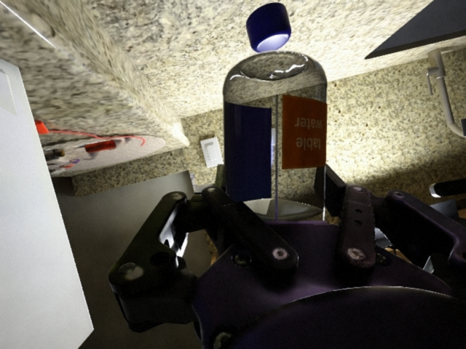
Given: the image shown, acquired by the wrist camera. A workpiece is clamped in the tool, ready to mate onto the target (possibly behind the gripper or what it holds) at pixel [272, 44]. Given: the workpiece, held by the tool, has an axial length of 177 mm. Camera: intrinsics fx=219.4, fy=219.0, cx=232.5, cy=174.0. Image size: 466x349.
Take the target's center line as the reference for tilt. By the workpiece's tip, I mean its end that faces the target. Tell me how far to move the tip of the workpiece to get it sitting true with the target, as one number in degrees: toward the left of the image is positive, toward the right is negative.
14°
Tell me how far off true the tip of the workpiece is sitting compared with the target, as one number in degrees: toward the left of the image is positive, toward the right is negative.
-14°
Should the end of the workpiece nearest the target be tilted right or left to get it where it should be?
left
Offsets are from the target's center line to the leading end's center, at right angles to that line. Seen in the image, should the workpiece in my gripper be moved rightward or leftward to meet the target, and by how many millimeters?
Rightward, 3.0 mm
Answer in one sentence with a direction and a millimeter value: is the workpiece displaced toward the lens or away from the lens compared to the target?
It is displaced 15.7 mm toward the lens.
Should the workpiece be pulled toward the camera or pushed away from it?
pushed
